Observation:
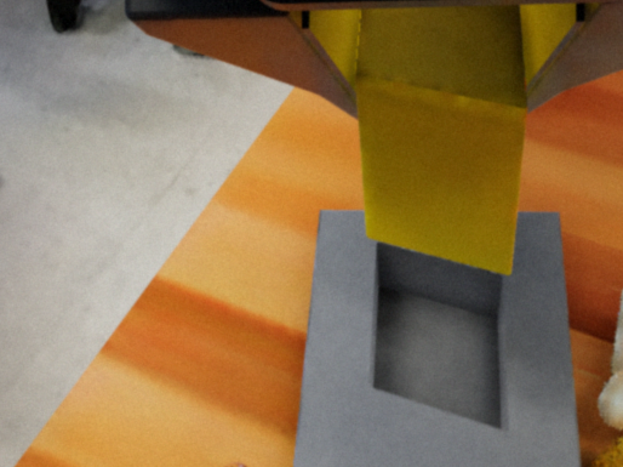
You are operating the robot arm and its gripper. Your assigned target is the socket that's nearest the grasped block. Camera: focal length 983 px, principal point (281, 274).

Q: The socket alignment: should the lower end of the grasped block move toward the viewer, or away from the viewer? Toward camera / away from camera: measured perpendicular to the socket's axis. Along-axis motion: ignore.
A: toward
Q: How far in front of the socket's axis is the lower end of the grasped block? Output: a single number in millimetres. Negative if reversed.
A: -5
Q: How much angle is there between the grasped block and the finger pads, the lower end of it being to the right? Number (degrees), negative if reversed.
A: 0
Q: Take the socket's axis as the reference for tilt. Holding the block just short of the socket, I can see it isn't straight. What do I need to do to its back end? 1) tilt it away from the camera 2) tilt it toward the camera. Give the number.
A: 2
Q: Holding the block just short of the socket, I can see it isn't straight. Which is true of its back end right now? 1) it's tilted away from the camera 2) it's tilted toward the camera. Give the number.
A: 1
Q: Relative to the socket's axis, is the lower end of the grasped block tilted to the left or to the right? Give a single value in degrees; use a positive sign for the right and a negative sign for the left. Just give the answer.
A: +1
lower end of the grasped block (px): (437, 184)
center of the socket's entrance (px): (437, 329)
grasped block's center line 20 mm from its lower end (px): (438, 107)
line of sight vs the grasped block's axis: 45 degrees
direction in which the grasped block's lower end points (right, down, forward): [0.11, 0.64, 0.76]
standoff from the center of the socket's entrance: 44 mm
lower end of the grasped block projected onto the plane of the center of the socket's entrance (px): (433, 310)
